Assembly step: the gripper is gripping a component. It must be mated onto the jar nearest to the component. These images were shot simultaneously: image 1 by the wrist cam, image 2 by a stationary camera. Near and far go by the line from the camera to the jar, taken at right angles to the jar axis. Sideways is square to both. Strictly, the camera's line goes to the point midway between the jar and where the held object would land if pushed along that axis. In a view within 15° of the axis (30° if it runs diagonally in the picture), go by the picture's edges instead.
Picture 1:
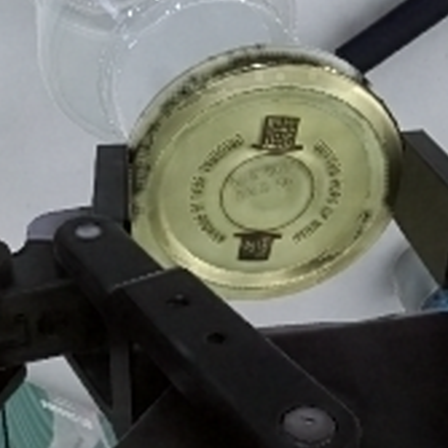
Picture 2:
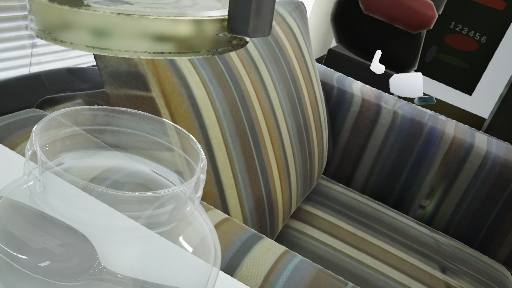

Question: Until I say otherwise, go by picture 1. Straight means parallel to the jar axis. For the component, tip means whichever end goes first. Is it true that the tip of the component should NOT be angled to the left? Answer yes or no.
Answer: no
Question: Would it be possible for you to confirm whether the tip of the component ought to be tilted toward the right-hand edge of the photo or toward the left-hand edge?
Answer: It ought to be tilted toward the left-hand edge.
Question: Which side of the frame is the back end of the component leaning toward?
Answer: Left
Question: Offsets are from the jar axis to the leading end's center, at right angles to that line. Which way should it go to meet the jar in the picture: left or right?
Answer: Right
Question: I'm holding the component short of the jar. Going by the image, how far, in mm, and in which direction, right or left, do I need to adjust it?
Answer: 0.7 mm, right
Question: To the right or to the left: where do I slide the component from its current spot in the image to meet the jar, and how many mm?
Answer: To the right, 0.7 mm
